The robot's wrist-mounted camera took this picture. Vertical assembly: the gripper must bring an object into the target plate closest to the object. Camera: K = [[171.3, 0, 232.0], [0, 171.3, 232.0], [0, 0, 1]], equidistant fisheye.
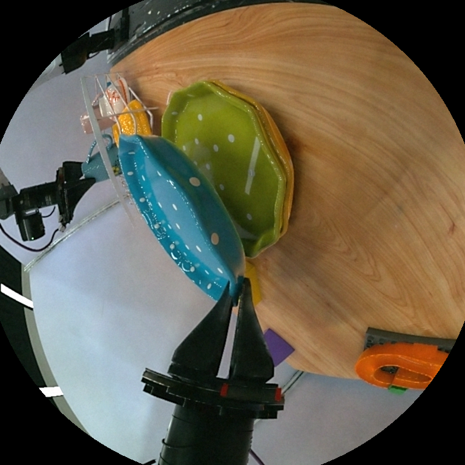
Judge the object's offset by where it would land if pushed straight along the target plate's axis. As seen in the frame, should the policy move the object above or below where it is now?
Above
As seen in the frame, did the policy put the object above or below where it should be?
Below
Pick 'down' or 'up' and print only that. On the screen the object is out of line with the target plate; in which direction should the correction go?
up
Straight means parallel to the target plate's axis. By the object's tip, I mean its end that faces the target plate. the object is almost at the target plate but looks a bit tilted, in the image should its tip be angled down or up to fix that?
its tip should be angled down.
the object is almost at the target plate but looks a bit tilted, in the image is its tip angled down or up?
its tip is angled up.
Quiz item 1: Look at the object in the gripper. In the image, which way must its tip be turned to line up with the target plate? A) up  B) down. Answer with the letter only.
B
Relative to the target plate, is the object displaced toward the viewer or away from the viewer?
Away from the viewer
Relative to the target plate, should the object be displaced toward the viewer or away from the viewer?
Toward the viewer
